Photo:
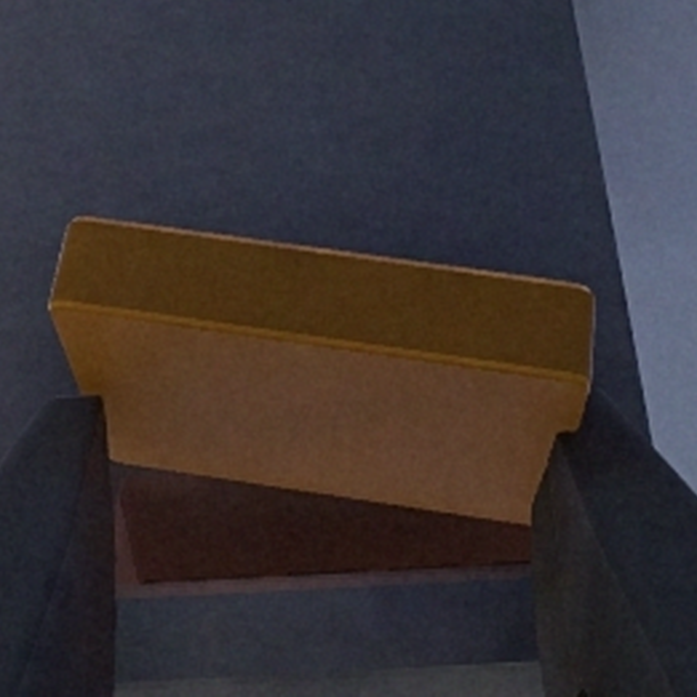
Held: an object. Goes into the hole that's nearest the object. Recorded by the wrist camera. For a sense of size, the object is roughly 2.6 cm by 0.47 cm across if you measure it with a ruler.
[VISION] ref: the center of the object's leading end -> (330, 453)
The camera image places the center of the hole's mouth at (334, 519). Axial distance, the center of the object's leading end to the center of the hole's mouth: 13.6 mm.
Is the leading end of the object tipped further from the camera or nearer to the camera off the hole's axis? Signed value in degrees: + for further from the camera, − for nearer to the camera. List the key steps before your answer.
Leading end at (330, 453)
20 mm back along its center line: (323, 337)
If it were straight, that would be at (319, 267)
The difference has a component of 65.8 px nearer to the camera
At about 17.94 px/mm, that's 65.8 / 17.94 = 3.7 mm
Its back end leans asin(3.7 / 20) = 11° that way, so its leading end points further from the camera
Answer: 11
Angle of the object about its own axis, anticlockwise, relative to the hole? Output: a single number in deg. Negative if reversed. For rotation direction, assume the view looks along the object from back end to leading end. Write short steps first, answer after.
Across its leading end, its midline runs from (113, 421) to (553, 486)
Matched to the hole, that would run from (108, 465) to (552, 442)
So it's rolled about 11° clockwise
Answer: -11
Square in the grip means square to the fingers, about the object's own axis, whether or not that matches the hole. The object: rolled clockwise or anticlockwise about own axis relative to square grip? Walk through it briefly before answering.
Across its leading end, its midline runs from (113, 421) to (553, 486)
Square in the fingers, that would run from (108, 462) to (552, 444)
So it's rolled about 10° clockwise
Answer: Clockwise
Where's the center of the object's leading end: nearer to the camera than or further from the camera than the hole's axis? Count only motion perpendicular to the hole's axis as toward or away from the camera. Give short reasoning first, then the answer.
Leading end at (330, 453), hole at (334, 519)
Gap along the axis ≈ 13.6 mm
Pushed straight in, it lands at (336, 556)
Its miss has a component of 37.5 px nearer to the camera
Scale that way ≈ 15.78 px/mm
Offset = 37.5 / 15.78 = 2.4 mm
Answer: Nearer
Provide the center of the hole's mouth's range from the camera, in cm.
13.3 cm
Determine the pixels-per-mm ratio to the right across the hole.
15.6
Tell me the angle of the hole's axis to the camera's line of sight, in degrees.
25
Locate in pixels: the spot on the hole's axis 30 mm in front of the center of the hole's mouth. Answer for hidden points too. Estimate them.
(319, 264)
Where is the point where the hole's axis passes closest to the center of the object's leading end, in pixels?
(328, 414)
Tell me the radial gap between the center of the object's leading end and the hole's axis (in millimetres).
2.4
